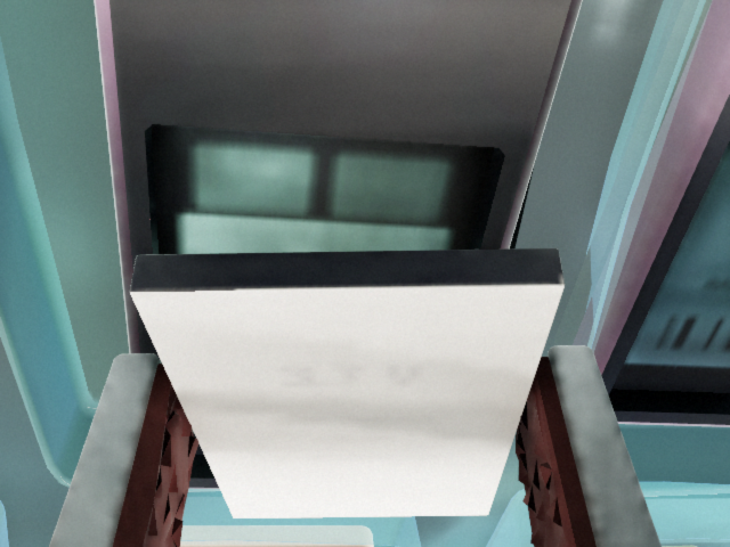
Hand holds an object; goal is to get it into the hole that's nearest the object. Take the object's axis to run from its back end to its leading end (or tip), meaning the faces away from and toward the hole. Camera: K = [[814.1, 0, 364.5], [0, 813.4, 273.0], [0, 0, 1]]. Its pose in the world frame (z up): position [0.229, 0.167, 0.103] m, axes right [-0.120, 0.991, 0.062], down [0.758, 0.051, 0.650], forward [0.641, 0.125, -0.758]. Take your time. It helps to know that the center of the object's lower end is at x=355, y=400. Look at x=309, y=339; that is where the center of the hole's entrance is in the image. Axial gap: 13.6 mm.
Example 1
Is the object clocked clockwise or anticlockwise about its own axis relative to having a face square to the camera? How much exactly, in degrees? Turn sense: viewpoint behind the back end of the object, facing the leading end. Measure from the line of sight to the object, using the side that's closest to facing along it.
anticlockwise, 1°
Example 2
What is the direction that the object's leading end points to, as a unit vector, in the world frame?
[-0.26, 0.02, -0.97]
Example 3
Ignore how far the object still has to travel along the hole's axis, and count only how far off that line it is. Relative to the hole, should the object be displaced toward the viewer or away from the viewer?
Away from the viewer
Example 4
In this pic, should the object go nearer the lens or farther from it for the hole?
Farther
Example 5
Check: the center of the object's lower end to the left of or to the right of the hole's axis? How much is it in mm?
right, 6.0 mm
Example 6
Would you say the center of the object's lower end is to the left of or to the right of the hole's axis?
right
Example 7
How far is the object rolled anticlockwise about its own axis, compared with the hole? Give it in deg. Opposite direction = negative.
8
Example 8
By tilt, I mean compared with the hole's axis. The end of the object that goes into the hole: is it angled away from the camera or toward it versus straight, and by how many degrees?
Toward the camera, 15°
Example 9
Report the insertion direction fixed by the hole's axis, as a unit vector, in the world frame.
[0.00, 0.00, -1.00]
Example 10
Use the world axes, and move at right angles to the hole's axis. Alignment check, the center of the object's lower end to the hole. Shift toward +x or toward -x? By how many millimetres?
+x, 2.6 mm
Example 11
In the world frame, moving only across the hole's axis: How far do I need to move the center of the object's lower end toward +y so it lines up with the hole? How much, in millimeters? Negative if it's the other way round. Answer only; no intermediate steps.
-5.7
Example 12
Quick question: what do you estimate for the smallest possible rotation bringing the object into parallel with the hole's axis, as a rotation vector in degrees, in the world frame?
[-1, -15, 0]
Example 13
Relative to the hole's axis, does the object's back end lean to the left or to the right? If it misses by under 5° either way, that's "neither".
neither
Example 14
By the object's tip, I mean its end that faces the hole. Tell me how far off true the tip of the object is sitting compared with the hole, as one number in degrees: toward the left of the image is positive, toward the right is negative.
-3°
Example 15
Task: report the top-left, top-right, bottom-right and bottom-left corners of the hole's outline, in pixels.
x=142, y=119, x=511, y=146, x=419, y=483, x=165, y=478
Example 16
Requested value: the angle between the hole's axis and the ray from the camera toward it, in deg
45°
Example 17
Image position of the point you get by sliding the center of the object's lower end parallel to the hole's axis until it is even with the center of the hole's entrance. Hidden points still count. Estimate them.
x=350, y=328
